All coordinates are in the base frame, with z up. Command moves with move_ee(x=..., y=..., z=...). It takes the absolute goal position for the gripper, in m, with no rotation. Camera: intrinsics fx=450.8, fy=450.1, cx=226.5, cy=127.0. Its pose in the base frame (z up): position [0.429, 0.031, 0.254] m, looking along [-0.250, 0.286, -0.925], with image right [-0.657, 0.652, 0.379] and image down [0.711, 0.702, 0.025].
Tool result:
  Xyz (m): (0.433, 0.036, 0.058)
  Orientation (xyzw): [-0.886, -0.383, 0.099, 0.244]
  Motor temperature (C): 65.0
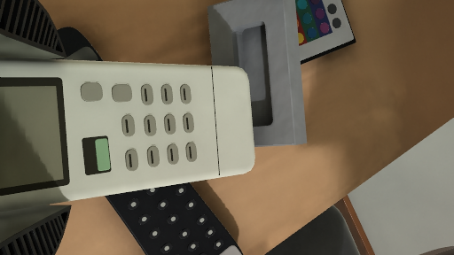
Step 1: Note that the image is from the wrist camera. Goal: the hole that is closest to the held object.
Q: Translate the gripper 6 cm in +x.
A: move_ee(x=0.493, y=0.036, z=0.058)
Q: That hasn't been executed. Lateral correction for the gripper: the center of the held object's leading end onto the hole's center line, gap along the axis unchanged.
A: move_ee(x=0.416, y=0.018, z=0.059)
